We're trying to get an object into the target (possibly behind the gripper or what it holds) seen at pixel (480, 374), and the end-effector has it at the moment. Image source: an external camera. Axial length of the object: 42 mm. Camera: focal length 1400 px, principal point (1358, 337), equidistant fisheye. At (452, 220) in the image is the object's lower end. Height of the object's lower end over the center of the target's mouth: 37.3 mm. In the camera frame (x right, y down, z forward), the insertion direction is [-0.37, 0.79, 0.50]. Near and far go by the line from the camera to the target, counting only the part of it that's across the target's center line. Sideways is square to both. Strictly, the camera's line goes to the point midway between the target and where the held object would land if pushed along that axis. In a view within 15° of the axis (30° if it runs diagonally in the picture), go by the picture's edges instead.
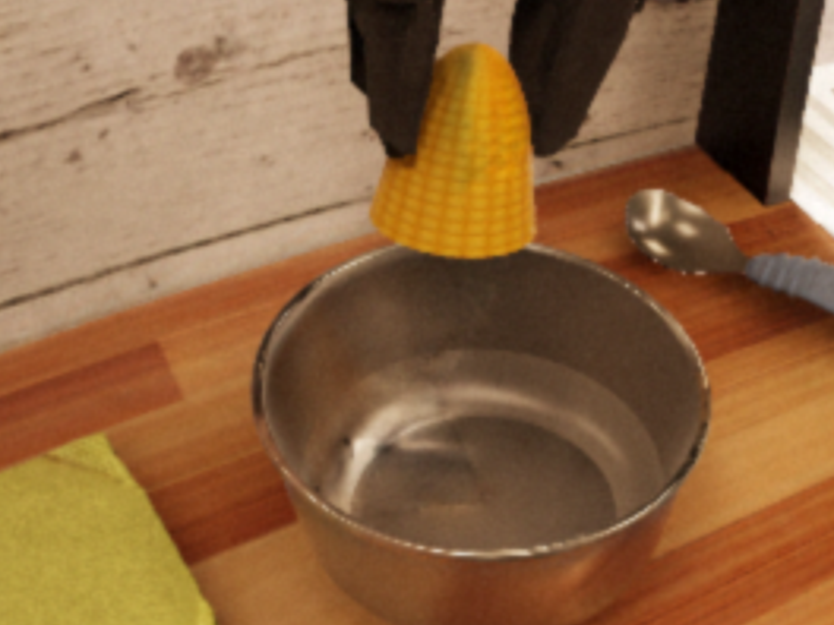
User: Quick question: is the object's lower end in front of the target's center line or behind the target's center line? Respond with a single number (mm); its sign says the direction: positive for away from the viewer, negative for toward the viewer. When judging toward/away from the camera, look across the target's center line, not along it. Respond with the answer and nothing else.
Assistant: 9.7

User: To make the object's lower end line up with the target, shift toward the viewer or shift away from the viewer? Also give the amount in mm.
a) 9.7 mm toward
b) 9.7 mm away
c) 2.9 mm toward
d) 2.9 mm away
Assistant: a

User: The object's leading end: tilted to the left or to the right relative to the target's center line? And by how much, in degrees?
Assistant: left, 5.7°

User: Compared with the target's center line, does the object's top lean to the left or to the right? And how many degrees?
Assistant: right, 5.7°

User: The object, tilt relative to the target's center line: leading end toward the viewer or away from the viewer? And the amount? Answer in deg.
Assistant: toward, 11.1°

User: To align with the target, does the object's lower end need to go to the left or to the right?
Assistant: right

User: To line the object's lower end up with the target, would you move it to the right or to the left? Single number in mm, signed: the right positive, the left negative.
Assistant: 7.2

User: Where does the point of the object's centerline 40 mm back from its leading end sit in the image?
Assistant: (478, 51)

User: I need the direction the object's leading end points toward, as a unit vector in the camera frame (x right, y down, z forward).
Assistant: [-0.35, 0.89, 0.31]

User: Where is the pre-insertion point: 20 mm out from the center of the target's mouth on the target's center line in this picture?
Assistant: (480, 307)

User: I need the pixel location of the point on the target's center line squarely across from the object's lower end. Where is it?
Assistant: (481, 244)

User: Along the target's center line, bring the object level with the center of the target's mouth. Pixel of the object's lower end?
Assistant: (451, 349)
